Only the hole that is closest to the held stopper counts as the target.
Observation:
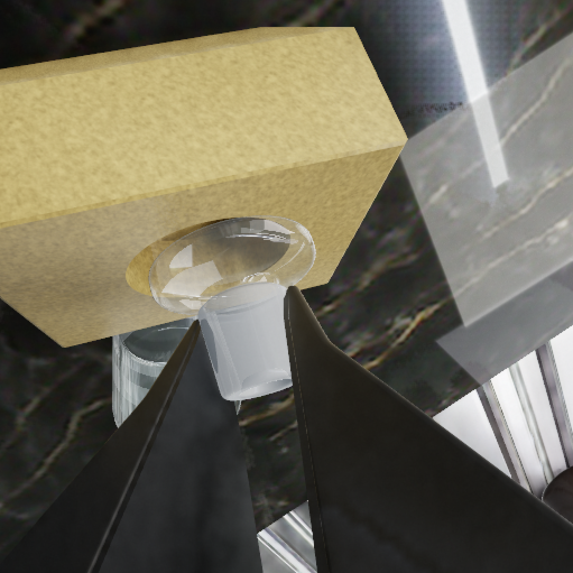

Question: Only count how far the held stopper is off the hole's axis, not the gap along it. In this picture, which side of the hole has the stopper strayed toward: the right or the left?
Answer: It has strayed toward the right.

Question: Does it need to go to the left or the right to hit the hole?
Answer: left

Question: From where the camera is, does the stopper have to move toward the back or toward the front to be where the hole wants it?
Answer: back
